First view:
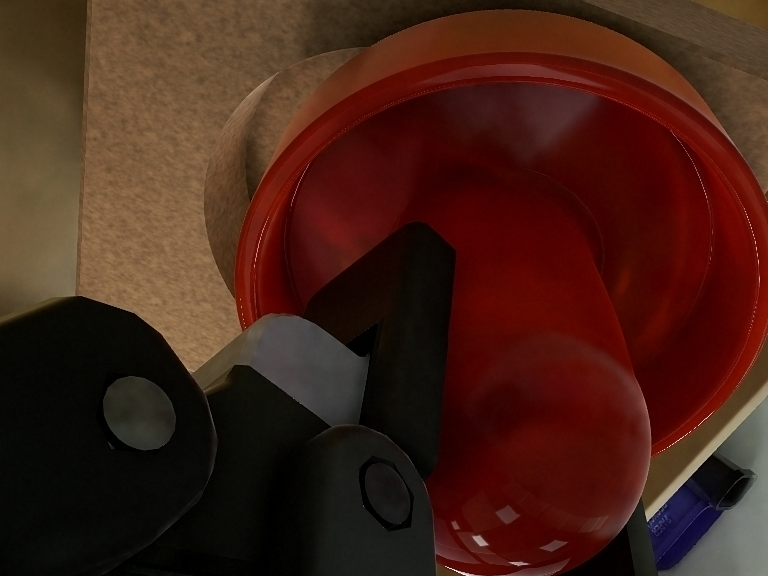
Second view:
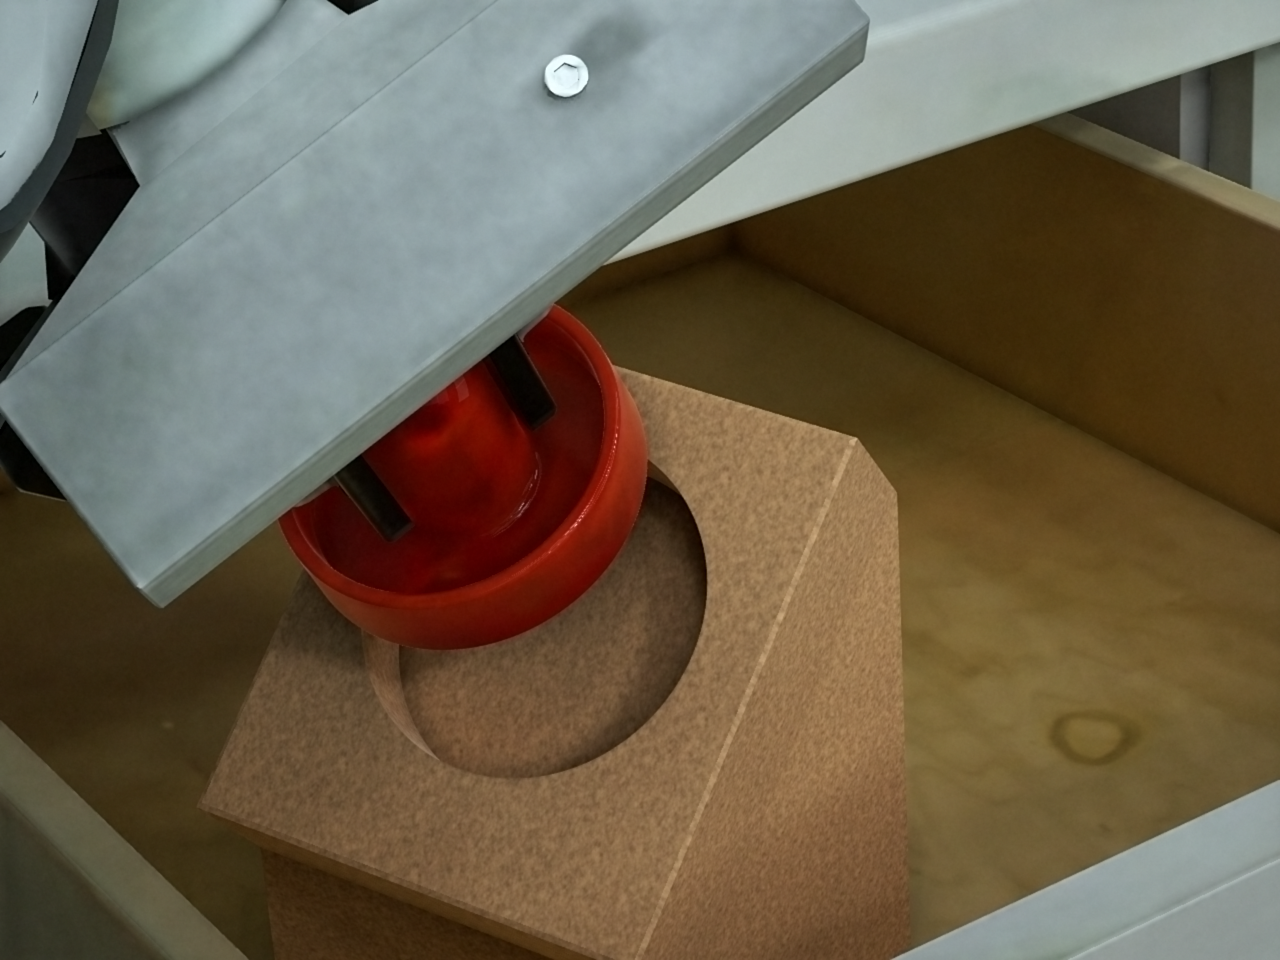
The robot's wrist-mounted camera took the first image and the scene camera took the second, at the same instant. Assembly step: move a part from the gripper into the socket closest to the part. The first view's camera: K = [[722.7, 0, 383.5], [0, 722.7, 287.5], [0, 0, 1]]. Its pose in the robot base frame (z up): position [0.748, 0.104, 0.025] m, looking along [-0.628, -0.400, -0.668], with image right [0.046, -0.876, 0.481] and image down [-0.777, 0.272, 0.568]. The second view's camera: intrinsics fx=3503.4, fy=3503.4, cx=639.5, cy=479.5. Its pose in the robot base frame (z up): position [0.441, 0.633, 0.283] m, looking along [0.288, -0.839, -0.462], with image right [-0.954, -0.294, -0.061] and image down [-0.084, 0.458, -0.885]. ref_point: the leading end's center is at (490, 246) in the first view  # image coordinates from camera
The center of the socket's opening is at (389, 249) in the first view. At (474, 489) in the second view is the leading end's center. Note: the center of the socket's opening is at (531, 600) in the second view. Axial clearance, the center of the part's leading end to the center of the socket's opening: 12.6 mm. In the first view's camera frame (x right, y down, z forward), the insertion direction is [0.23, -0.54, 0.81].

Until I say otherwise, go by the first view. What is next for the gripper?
Tilt the part's back end 8° left, pivoting on its leading end. Move the part 16.5 mm left and 15.1 mm to the far side. Then guide it straight in.
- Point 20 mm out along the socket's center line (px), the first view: (362, 308)
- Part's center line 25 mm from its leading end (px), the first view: (495, 343)
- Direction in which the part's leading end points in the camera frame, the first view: [0.09, -0.57, 0.82]
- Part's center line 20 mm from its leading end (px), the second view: (442, 442)
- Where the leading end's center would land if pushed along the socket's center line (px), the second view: (496, 510)
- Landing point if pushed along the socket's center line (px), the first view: (498, 211)

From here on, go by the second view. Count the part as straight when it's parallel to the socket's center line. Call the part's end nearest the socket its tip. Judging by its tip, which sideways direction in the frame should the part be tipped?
Right

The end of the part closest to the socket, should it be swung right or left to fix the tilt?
It should be swung right.
